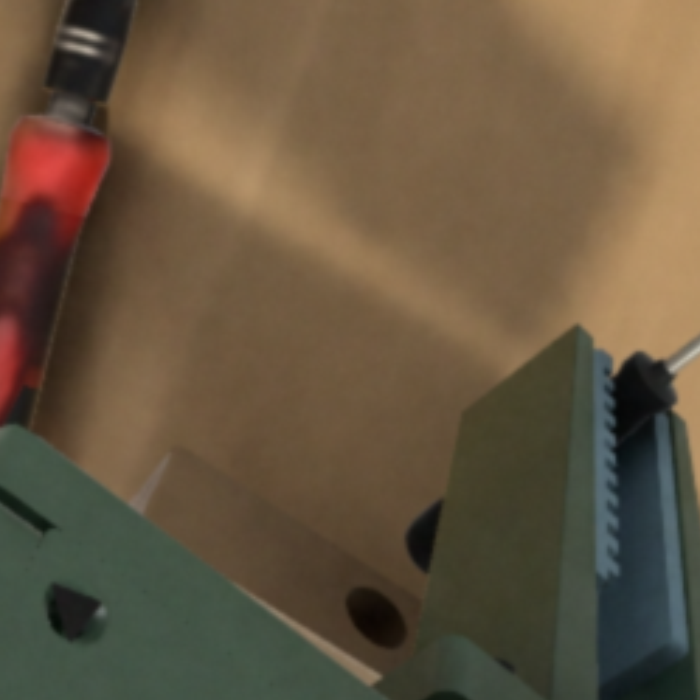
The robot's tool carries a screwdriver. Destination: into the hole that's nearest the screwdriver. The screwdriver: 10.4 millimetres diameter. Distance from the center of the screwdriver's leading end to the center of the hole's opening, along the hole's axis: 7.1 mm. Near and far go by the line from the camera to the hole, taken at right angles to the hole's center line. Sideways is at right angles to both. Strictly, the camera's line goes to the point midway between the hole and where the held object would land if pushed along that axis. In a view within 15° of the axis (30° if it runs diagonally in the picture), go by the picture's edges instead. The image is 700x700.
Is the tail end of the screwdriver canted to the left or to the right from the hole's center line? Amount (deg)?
9.5° right

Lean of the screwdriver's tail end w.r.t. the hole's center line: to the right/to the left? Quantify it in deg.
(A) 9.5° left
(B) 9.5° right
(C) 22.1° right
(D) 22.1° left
B

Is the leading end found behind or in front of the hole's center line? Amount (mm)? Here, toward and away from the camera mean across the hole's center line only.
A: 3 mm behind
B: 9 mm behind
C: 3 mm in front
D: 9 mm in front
B

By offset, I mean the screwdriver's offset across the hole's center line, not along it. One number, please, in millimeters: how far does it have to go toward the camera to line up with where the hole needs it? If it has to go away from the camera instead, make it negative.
+9 mm
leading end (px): (422, 554)
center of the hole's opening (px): (376, 617)
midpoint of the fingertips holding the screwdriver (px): (572, 421)
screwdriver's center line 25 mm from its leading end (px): (540, 464)
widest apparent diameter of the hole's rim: 76 px
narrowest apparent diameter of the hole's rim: 44 px
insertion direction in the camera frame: [-0.61, 0.74, 0.28]
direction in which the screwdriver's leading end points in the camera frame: [-0.72, 0.62, 0.32]
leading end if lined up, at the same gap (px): (404, 585)
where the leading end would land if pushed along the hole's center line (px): (395, 584)
